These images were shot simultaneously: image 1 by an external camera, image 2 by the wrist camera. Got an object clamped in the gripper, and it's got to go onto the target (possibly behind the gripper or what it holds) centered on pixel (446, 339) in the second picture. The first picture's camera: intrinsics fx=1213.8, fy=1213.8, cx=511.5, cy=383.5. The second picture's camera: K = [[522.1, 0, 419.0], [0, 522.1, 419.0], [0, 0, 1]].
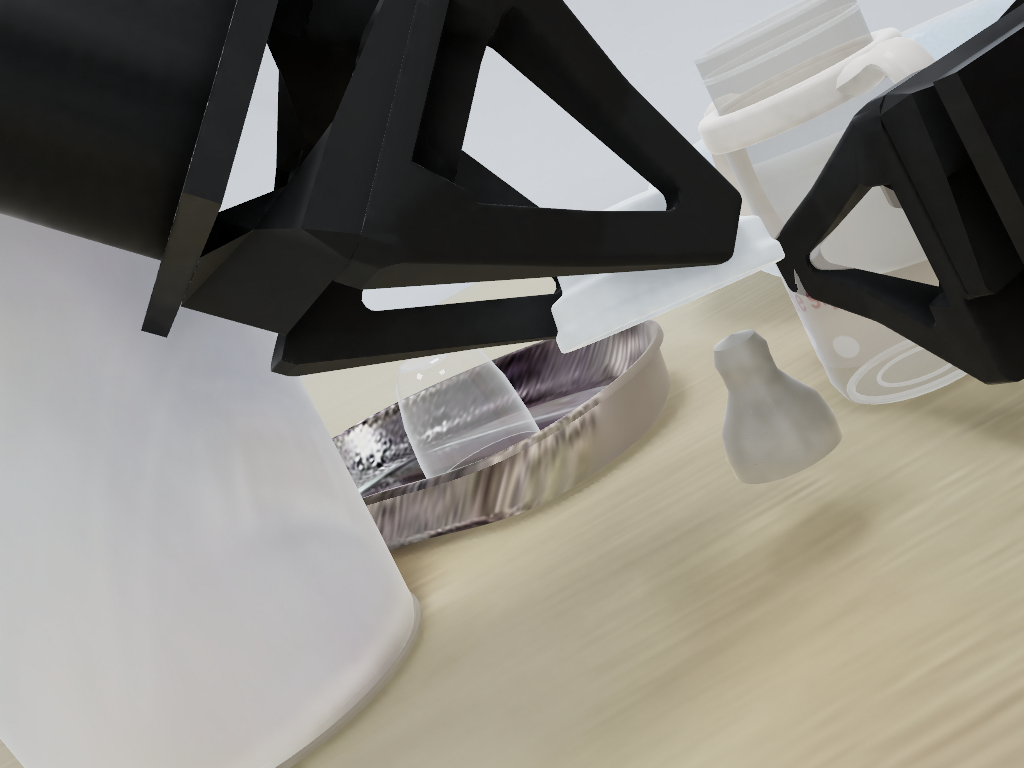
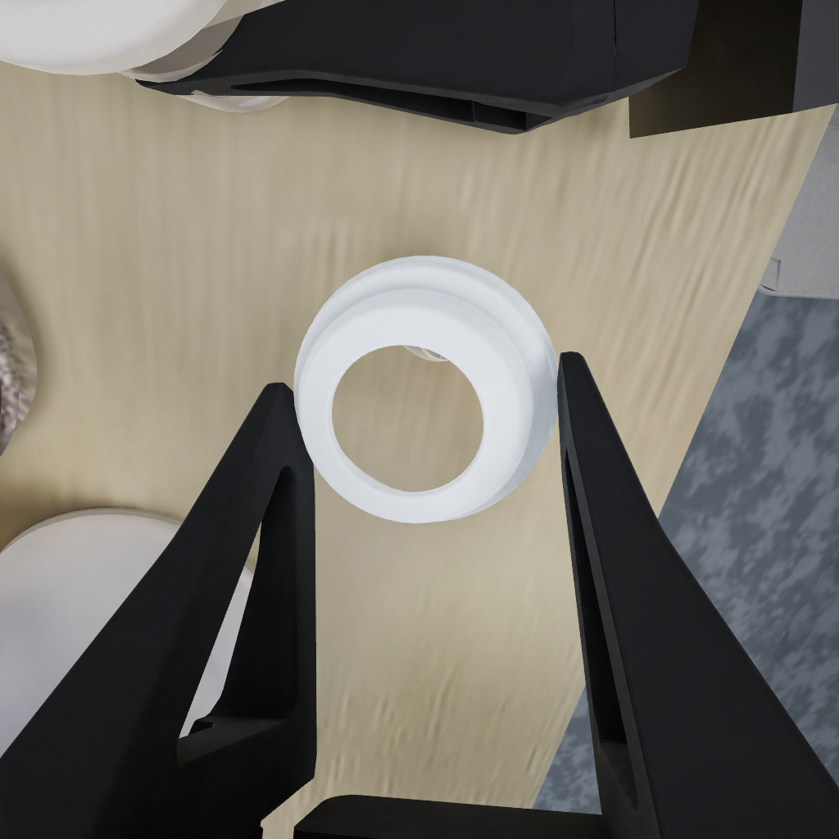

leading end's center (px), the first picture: [672, 307]
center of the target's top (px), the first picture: [732, 337]
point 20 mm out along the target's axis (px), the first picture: [692, 254]
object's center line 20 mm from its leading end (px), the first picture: [635, 221]
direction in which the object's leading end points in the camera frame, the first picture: [0.40, 0.92, -0.01]
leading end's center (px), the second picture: [426, 390]
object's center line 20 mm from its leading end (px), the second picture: [408, 418]
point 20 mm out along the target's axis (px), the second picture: [454, 369]
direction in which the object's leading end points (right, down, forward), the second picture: [0.16, -0.28, 0.95]
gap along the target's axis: 11 mm
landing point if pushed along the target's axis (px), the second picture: [424, 371]
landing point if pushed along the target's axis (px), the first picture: [695, 353]
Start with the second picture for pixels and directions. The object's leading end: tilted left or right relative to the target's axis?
right
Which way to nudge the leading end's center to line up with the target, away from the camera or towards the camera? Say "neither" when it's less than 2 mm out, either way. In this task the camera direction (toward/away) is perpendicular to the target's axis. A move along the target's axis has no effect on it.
towards
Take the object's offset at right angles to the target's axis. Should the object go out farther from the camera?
No
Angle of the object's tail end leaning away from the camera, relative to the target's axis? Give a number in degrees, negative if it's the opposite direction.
-9.9
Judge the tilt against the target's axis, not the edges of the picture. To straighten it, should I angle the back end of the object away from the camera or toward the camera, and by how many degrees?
Away from the camera, 9.9 degrees
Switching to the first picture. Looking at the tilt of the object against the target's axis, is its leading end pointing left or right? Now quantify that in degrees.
left, 2.4°
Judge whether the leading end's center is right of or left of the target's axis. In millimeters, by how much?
left, 9 mm
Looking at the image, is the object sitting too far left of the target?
Yes
